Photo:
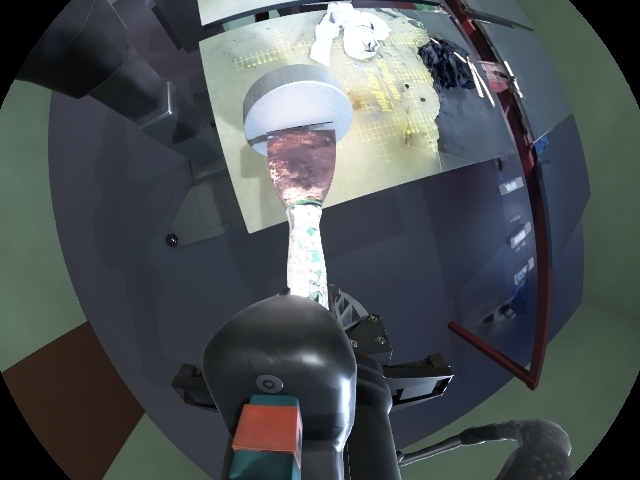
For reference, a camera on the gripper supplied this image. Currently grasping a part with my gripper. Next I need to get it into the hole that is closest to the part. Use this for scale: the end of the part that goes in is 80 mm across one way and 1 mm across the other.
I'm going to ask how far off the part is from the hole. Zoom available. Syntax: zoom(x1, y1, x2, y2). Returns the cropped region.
zoom(200, 110, 420, 330)
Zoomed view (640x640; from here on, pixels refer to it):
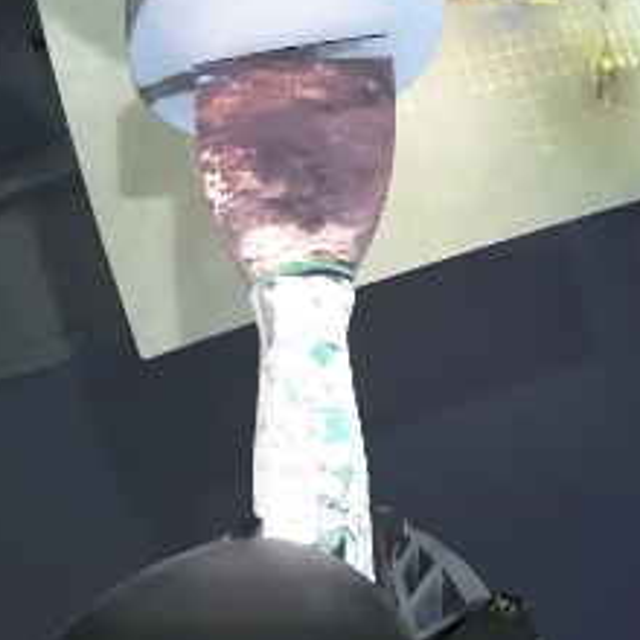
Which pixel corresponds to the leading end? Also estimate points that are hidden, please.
(293, 60)
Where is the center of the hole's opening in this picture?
(290, 48)
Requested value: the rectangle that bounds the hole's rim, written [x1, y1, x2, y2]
[193, 33, 386, 67]
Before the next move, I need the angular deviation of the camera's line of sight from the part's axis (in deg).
43
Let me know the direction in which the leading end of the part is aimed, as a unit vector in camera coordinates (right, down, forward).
[-0.07, -0.93, 0.35]
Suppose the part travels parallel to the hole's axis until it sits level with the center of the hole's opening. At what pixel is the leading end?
(290, 48)
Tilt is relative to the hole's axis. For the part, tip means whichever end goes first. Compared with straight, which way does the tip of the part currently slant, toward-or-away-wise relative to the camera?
Away from the camera
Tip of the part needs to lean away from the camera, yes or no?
No
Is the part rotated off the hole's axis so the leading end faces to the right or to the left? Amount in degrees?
9° right
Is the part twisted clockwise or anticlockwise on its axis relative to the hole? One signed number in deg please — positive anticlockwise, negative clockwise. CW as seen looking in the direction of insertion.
1
